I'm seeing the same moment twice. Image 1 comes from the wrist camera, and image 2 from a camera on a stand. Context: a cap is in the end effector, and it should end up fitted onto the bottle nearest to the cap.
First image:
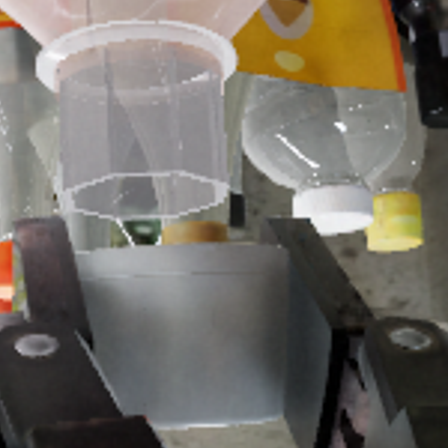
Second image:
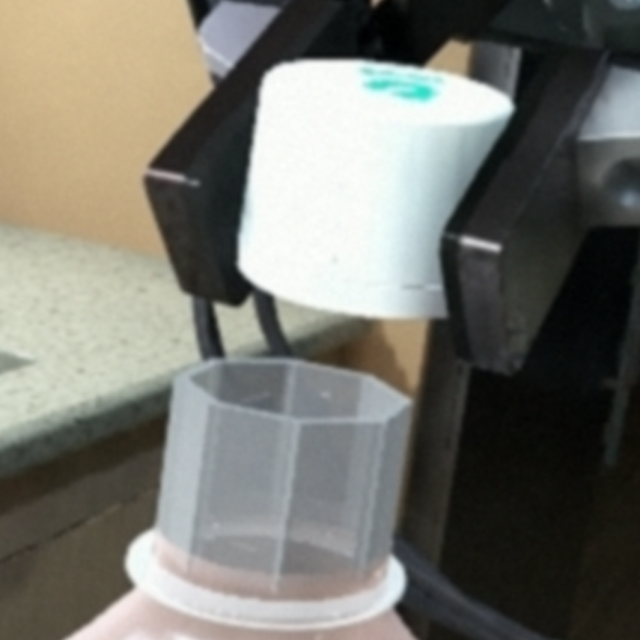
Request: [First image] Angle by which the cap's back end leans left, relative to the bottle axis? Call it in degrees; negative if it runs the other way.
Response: 0.4
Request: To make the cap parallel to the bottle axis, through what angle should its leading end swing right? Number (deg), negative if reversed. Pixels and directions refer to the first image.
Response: -0.4
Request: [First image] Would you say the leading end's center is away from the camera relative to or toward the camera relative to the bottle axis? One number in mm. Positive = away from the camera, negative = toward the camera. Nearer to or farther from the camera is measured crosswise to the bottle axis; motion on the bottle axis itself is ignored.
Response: -13
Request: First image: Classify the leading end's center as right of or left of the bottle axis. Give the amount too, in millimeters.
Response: Right, 4 mm
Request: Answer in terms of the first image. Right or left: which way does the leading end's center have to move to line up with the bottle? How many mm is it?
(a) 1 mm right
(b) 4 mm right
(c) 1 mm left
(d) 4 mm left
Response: d
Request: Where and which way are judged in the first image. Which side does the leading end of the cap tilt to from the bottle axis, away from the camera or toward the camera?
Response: Toward
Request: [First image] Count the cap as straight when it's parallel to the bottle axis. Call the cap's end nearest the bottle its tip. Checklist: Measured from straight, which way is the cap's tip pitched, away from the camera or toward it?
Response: The tip is pitched 7.6° toward the camera.
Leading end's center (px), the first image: (173, 255)
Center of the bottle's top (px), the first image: (145, 197)
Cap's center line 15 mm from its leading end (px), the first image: (177, 362)
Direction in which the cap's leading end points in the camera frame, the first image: [-0.02, -0.99, 0.13]
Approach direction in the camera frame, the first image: [0.00, -0.97, 0.26]
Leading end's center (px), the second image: (373, 273)
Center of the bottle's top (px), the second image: (295, 388)
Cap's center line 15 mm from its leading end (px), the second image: (385, 155)
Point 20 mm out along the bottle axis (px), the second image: (319, 220)
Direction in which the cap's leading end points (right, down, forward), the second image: [-0.15, 0.94, 0.31]
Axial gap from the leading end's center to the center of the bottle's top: 12 mm
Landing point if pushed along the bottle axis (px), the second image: (359, 371)
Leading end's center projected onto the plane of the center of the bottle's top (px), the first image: (169, 170)
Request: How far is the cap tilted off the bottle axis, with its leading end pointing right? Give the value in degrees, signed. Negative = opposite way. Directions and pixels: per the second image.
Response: 2.4
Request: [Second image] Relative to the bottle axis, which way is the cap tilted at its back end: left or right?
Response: Left
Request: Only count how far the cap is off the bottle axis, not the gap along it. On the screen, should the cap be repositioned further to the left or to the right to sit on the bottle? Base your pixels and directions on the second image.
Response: It should be repositioned further to the left.
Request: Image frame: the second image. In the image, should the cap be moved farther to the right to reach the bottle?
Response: No
